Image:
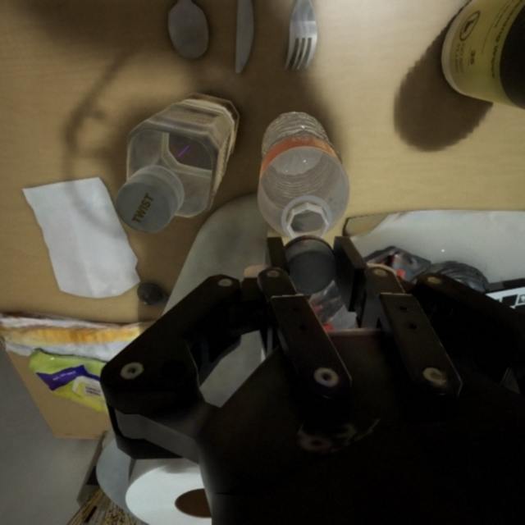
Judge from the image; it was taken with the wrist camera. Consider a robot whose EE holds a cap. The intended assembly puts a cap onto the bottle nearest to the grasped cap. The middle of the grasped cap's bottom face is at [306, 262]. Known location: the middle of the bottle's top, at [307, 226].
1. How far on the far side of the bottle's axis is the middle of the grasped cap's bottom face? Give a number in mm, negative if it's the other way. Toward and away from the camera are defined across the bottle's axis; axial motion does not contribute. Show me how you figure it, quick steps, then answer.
Leading end at [306, 262], bottle at [307, 226]
Gap along the axis ≈ 34.9 mm
Pushed straight on, it lands at [301, 230]
Its miss has a component of 3.2 px away from the camera
Scale that way ≈ 1.49 px/mm
Offset = 3.2 / 1.49 = 2.1 mm
Answer: 2.1
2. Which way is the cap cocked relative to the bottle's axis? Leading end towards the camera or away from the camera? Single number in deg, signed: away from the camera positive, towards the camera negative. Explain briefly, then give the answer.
If it were straight, the cap would be seen about 33° from end-on
It's seen about 29° from end-on
Its back end leans 33 - 29 = 4° towards the camera, so its leading end points away from the camera
Answer: 4
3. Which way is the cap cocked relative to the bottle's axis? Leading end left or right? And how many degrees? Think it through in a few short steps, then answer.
Leading end at [306, 262]
10 mm back along its center line: [309, 271]
If it were straight, that would be at [307, 273]
The difference has a component of 2.0 px right
At about 2.07 px/mm, that's 2.0 / 2.07 = 1.0 mm
Its back end leans asin(1.0 / 10) = 6° that way, so its leading end points left
Answer: 6 degrees left
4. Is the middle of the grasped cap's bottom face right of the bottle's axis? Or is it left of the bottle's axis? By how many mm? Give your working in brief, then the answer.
Leading end at [306, 262], bottle at [307, 226]
Gap along the axis ≈ 34.9 mm
Pushed straight on, it lands at [301, 230]
Its miss has a component of 6.7 px left
Scale that way ≈ 1.69 px/mm
Offset = 6.7 / 1.69 = 4.0 mm
Answer: 4.0 mm left
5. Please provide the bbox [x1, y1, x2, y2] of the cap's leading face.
[277, 235, 334, 287]
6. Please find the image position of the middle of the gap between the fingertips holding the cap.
[305, 254]
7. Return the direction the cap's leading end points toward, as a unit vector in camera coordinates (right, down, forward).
[-0.05, -0.46, 0.88]
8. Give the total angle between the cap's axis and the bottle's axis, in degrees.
7
